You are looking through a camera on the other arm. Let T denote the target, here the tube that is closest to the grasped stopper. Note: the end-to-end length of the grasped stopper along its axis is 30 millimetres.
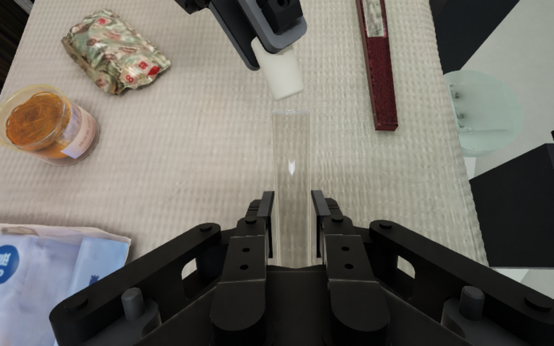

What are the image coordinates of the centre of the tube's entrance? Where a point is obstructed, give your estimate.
(290, 110)
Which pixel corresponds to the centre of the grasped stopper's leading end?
(289, 96)
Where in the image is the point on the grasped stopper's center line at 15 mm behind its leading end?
(279, 66)
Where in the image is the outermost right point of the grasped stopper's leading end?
(305, 90)
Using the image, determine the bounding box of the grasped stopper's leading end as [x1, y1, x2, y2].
[274, 90, 305, 102]
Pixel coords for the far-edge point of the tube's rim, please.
(290, 109)
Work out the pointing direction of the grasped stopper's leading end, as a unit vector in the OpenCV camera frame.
[0.34, 0.92, 0.18]
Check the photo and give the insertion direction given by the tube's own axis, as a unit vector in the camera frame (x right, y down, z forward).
[0.04, 0.96, 0.28]
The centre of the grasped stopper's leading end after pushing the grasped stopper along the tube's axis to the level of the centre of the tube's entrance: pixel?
(290, 110)
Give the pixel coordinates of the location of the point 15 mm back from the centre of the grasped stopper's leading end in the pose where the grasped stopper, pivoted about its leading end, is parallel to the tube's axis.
(288, 64)
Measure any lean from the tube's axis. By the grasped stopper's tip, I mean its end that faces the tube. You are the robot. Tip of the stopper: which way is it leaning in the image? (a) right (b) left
a
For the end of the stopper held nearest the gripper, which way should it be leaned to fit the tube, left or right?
right
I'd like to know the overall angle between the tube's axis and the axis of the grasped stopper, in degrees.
19
